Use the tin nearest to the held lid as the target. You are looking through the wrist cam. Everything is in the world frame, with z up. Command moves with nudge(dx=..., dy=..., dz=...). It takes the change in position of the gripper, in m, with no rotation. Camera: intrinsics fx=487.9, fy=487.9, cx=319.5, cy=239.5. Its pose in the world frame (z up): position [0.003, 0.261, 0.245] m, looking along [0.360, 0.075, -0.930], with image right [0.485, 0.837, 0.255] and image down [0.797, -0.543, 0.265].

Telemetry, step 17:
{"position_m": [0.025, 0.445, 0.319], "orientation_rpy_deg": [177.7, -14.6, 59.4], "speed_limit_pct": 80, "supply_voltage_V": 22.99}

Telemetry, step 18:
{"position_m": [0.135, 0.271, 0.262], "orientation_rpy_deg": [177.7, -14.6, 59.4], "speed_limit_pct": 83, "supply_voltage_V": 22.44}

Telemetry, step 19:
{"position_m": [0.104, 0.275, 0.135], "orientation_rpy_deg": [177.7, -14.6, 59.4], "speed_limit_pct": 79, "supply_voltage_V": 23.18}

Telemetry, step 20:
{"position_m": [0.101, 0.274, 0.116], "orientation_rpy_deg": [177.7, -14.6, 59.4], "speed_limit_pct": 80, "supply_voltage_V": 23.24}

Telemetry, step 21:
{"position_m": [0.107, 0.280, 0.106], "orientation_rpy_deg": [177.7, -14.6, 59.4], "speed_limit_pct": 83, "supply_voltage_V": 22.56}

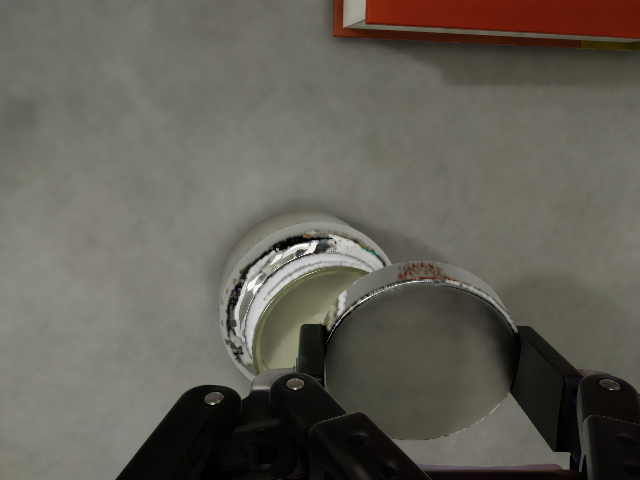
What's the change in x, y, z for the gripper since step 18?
[-0.028, 0.009, -0.156]
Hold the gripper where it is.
nudge(dx=0.000, dy=0.000, dz=0.000)
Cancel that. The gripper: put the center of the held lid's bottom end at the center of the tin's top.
nudge(dx=-0.003, dy=-0.023, dz=-0.024)
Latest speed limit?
83%
